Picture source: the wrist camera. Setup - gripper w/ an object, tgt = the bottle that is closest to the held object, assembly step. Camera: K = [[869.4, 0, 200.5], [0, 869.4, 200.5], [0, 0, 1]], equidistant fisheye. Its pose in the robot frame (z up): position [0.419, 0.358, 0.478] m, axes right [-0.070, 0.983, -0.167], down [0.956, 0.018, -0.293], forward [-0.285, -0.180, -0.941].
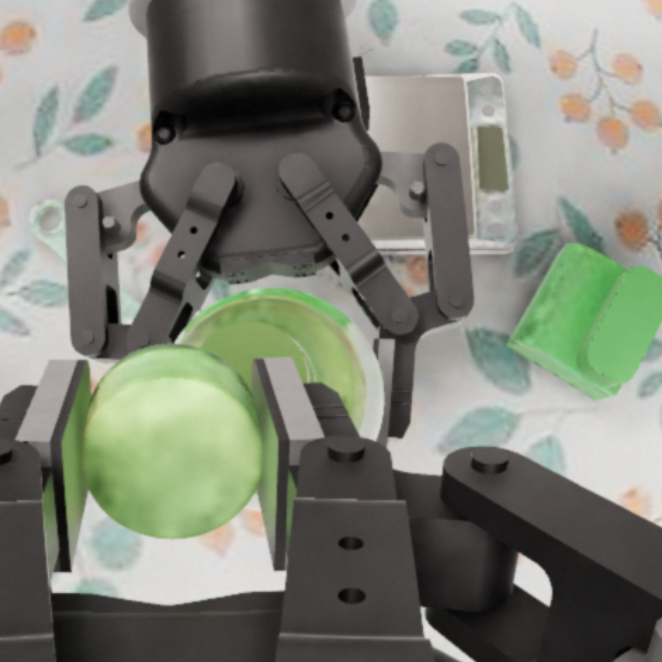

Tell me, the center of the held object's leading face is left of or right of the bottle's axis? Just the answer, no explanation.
Left

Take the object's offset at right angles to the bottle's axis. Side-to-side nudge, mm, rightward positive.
10.1 mm

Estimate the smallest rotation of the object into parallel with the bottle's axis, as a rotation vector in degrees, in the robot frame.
[13, -24, 0]

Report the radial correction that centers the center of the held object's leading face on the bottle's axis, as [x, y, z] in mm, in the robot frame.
[-11.7, 9.3, 0.0]

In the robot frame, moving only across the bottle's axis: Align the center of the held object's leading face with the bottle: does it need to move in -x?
Yes

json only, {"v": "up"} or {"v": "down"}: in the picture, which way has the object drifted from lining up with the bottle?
{"v": "down"}

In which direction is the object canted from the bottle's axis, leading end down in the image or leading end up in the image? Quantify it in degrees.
25° up

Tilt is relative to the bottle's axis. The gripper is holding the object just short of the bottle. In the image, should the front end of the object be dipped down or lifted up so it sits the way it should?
down

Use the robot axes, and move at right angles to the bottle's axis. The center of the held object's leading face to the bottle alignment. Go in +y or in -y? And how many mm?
9.3 mm +y

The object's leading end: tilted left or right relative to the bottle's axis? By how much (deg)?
11° left

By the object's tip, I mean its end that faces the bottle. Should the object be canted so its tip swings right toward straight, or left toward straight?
Right
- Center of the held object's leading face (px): [172, 424]
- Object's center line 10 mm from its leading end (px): [172, 446]
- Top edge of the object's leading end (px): [172, 343]
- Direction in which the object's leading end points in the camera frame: [-0.03, -0.13, 0.99]
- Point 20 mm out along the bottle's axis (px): [236, 369]
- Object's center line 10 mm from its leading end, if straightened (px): [160, 421]
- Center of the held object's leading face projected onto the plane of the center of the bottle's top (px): [201, 430]
